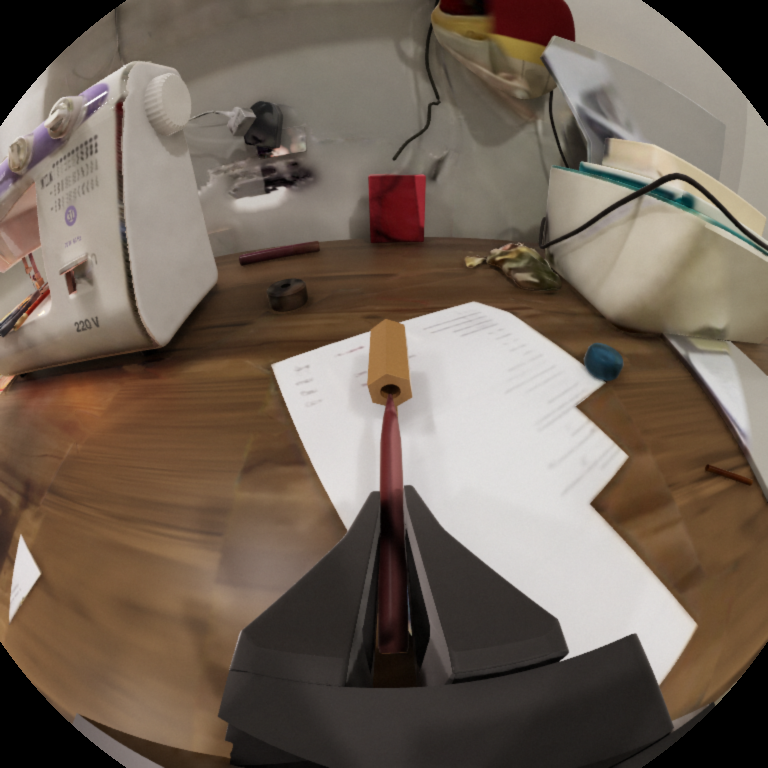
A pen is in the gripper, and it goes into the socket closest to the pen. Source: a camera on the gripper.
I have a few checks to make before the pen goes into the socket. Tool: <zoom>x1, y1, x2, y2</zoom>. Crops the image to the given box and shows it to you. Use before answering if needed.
<zoom>340, 360, 440, 460</zoom>
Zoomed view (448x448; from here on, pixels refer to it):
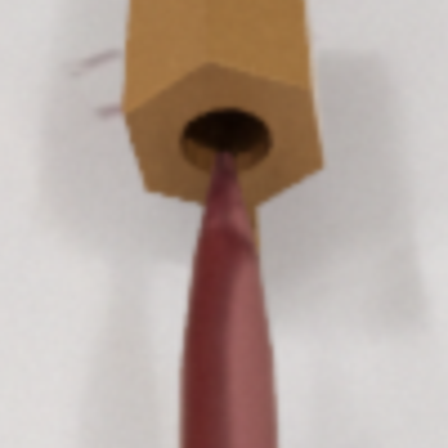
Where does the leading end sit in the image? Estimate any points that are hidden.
[223, 154]
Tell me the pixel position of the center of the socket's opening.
[225, 142]
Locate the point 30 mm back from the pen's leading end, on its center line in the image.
[227, 369]
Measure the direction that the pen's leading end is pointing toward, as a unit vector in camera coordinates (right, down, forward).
[0.00, -0.67, 0.74]
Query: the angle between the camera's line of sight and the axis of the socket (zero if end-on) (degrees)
43°
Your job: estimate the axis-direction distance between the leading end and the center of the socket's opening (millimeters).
2 mm
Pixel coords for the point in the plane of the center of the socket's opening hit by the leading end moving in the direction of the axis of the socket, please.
[223, 140]
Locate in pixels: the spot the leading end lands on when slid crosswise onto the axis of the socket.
[225, 155]
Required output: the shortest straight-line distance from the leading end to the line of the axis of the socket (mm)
0 mm
